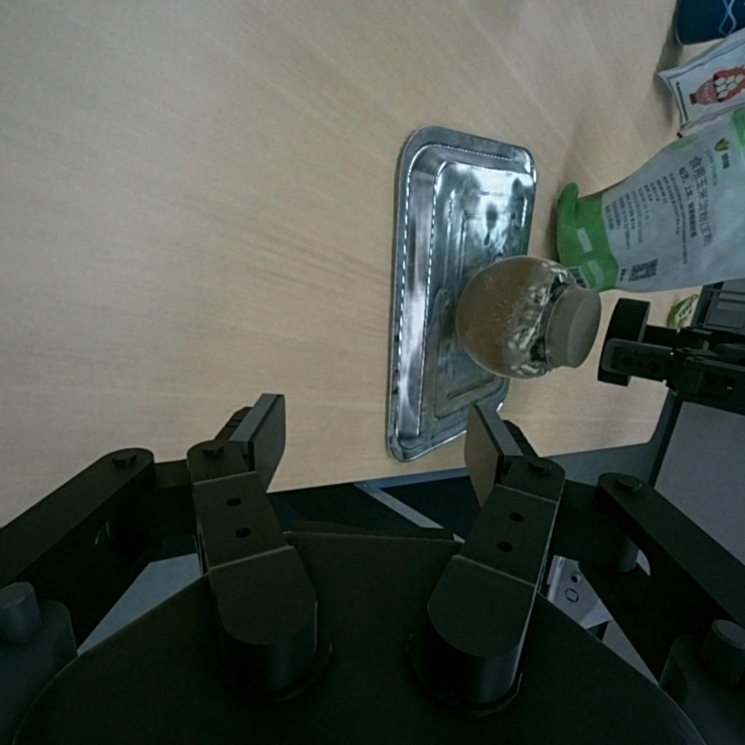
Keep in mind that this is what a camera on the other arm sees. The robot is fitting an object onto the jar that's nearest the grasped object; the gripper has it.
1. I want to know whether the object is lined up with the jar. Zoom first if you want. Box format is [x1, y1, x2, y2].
[540, 260, 680, 400]
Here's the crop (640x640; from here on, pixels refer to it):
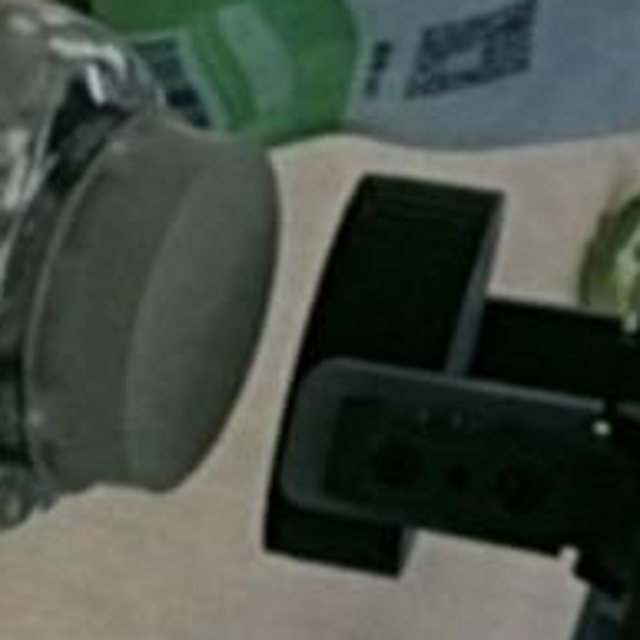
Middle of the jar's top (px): (205, 320)
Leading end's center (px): (316, 365)
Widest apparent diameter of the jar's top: 368 px
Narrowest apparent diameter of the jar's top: 126 px
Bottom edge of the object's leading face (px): (267, 553)
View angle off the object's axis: 84°
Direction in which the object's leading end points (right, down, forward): [-0.82, -0.23, 0.53]
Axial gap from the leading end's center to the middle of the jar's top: 7.2 mm
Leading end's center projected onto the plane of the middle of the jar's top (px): (270, 356)

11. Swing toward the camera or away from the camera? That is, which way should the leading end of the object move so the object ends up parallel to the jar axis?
Away

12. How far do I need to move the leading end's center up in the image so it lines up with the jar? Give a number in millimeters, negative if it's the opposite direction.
3.6

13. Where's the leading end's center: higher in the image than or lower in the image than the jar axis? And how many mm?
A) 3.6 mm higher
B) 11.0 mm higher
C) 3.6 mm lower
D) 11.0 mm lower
C

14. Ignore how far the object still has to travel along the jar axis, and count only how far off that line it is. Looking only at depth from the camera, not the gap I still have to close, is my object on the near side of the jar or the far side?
It's on the far side.

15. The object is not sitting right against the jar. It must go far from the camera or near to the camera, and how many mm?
Near to the camera, by 34.2 mm.

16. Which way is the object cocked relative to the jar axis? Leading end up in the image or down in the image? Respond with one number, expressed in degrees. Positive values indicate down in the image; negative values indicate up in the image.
1

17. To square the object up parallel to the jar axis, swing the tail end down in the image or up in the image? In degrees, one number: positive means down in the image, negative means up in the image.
1
